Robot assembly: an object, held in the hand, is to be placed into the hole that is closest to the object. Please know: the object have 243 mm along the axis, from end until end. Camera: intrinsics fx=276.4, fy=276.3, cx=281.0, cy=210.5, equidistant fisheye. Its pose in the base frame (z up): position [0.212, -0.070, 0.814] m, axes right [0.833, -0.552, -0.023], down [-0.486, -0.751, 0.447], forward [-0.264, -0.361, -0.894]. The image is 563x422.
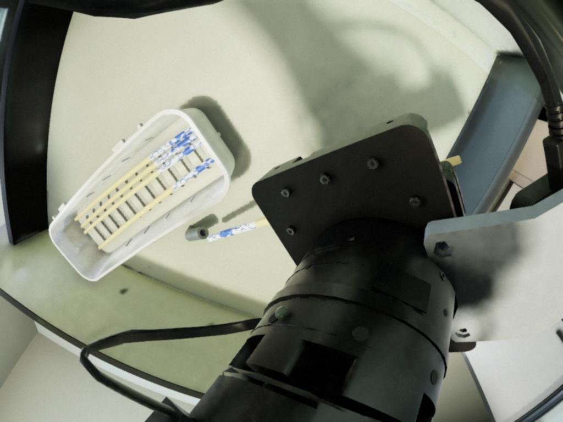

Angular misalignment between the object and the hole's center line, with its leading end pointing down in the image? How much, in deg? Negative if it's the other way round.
5
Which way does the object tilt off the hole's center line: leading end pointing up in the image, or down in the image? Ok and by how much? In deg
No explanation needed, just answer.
Down, 5°
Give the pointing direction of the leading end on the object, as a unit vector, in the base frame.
[-0.90, 0.00, -0.43]
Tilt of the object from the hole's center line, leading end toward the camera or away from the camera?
Toward
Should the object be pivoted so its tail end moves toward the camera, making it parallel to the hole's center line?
Yes
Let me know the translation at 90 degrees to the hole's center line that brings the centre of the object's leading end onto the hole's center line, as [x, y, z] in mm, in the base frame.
[1.2, 7.6, -1.7]
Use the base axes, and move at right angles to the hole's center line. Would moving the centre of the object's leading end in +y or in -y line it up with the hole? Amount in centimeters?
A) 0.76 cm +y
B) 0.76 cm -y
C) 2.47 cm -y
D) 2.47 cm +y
A
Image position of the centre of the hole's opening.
[203, 232]
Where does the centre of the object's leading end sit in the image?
[209, 238]
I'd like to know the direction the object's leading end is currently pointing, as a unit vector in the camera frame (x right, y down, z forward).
[-0.74, 0.25, 0.62]
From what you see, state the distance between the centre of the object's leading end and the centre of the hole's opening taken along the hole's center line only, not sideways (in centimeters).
0.68 cm
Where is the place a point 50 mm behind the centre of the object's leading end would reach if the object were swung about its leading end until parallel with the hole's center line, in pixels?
[234, 234]
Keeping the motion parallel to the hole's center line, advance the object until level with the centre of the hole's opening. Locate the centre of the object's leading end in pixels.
[206, 239]
